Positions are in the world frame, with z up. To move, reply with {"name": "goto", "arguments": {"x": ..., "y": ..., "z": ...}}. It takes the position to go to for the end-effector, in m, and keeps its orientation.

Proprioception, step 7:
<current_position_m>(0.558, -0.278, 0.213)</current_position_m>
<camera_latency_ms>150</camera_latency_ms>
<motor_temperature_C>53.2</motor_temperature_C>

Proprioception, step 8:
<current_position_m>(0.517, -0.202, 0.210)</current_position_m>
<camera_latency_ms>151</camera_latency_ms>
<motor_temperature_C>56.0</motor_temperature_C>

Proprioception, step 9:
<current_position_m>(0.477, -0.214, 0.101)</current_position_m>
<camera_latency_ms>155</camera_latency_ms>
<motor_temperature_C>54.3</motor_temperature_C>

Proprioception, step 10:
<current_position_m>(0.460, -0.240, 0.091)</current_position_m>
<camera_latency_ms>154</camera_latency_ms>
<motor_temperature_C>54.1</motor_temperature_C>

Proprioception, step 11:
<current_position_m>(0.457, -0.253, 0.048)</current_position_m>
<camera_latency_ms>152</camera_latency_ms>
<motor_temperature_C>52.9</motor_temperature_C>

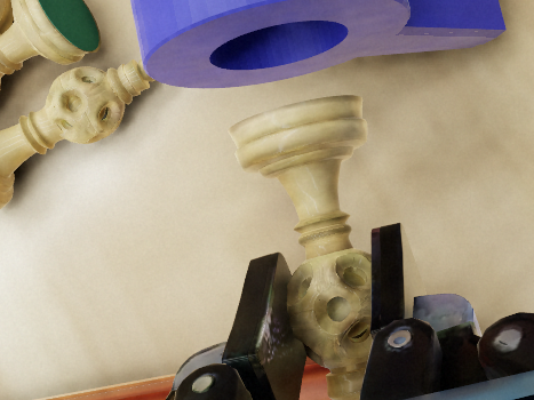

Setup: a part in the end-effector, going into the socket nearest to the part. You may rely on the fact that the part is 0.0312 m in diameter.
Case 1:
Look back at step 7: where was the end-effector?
(0.558, -0.278, 0.213)
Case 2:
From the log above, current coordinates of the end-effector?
(0.457, -0.253, 0.048)
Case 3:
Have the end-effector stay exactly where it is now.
{"name": "goto", "arguments": {"x": 0.457, "y": -0.253, "z": 0.048}}
